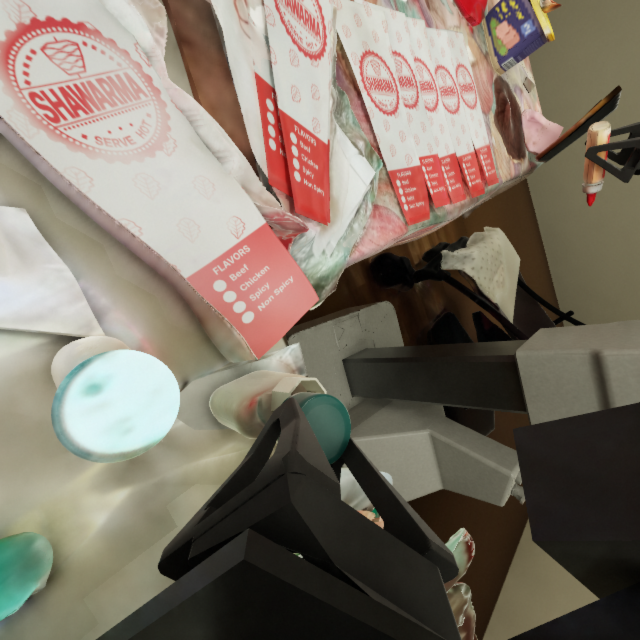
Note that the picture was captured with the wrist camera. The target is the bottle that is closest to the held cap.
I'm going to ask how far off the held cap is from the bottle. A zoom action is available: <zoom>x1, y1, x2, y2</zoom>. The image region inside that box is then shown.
<zoom>210, 320, 400, 510</zoom>
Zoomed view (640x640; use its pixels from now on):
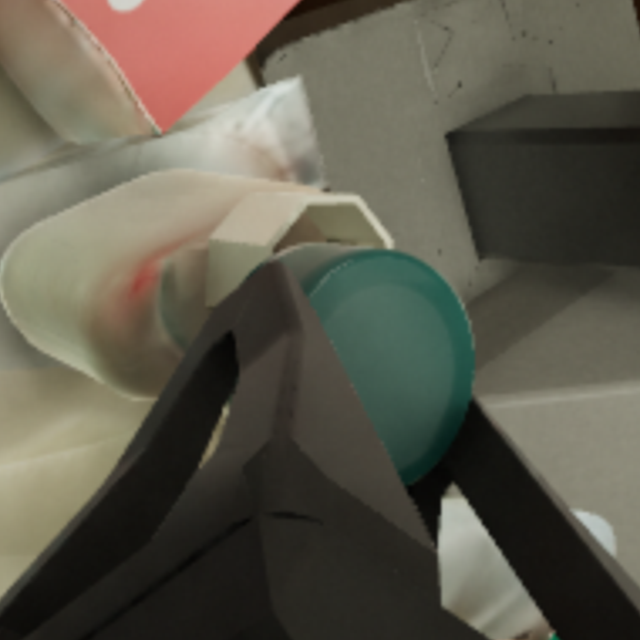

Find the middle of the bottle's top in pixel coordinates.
[331, 276]

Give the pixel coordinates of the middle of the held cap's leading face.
[313, 352]

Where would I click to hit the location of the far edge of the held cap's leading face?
[401, 367]

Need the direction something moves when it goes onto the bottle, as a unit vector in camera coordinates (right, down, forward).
[-0.64, 0.11, 0.76]

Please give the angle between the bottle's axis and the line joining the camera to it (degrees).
38

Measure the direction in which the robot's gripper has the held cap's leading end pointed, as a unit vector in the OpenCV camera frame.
[-0.52, 0.14, 0.84]

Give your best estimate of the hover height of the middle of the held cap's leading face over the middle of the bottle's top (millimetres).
4.9

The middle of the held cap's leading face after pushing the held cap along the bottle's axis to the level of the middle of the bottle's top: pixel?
[296, 348]

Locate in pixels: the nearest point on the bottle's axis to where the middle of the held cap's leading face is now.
[348, 279]

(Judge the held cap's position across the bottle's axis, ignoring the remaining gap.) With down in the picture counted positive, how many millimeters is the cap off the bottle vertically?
12.6 mm

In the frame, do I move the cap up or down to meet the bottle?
up

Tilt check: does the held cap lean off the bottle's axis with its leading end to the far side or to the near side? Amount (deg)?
8 degrees to the far side

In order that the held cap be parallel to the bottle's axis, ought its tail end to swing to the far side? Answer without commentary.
Yes

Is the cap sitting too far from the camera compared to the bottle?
No

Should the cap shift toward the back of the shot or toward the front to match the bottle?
Toward the back
